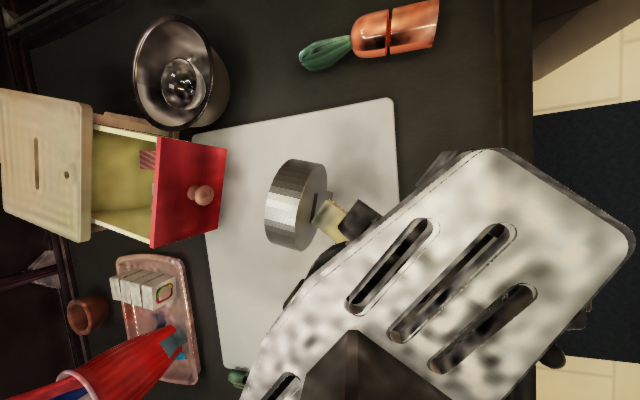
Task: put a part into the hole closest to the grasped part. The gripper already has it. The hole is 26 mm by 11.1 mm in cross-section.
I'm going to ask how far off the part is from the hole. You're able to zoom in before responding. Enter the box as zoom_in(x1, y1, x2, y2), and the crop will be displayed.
zoom_in(270, 170, 370, 270)
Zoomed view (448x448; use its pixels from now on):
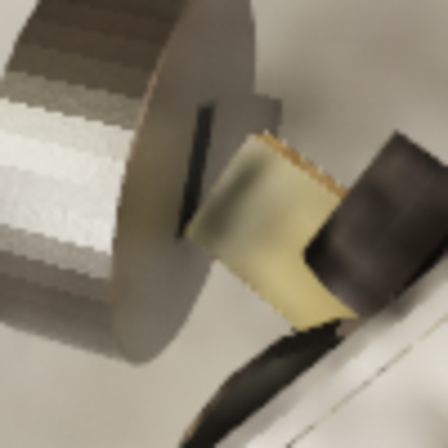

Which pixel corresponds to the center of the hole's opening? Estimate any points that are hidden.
(196, 170)

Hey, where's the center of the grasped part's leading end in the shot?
(225, 180)

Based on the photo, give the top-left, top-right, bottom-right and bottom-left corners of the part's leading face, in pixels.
(250, 132), (267, 129), (203, 225), (182, 232)

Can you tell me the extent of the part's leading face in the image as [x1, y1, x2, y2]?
[182, 129, 267, 232]

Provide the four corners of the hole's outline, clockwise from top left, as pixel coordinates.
(199, 108), (216, 103), (193, 228), (175, 240)

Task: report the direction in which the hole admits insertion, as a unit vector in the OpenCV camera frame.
[-0.94, -0.22, 0.25]

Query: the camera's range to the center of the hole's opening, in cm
18.4 cm

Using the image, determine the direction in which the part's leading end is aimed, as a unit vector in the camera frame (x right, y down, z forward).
[-0.76, -0.59, 0.28]

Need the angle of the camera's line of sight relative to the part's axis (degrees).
75.3°

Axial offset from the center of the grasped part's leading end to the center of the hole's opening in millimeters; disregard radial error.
5 mm

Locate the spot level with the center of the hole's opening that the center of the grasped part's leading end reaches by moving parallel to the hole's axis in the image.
(201, 174)

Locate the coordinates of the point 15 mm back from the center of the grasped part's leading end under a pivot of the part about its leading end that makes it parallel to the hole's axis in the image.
(298, 198)

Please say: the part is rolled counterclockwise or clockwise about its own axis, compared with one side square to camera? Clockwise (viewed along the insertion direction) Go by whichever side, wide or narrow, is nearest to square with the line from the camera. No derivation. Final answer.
counterclockwise

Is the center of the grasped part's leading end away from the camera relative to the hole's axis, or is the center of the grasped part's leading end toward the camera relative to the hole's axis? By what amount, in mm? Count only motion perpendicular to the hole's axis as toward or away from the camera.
Hard to tell from this view: probably between 3 mm toward and 11 mm away. I'd look again from closer, or from another side.

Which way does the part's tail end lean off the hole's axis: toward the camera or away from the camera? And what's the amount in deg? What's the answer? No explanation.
toward, 2.4°

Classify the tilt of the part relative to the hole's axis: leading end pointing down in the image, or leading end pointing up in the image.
up

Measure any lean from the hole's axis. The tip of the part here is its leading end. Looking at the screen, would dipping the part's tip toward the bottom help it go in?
Yes

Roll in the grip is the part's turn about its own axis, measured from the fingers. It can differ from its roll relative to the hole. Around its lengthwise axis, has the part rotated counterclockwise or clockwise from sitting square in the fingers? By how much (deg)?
clockwise, 0.3°

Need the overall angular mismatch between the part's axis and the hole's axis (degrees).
24.2°
